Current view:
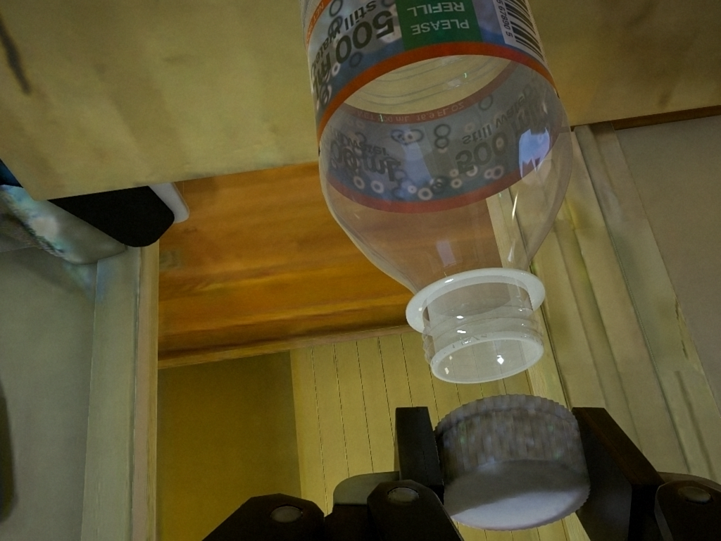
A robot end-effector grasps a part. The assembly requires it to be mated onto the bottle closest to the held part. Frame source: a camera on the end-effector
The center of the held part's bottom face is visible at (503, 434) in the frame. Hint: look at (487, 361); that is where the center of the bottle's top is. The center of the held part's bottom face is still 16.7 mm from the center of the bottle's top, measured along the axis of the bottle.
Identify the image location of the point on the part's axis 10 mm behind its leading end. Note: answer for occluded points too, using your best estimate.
(510, 477)
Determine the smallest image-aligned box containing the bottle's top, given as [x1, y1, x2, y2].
[431, 337, 543, 383]
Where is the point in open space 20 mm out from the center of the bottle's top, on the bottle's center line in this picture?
(506, 450)
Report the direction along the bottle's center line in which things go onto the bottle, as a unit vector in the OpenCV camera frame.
[-0.11, -0.86, 0.50]
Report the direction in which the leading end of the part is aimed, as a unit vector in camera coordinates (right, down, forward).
[-0.01, -0.72, 0.70]
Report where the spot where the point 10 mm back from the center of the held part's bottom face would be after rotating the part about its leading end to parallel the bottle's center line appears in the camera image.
(514, 481)
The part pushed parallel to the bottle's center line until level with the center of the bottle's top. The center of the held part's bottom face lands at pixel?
(488, 361)
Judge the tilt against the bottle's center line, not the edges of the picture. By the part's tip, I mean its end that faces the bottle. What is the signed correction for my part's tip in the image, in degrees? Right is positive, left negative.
-3°
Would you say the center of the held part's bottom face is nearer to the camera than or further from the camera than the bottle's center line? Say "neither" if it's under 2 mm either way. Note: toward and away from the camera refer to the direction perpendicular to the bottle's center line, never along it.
neither
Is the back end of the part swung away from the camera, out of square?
No
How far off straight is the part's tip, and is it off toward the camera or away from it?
15°, away from the camera
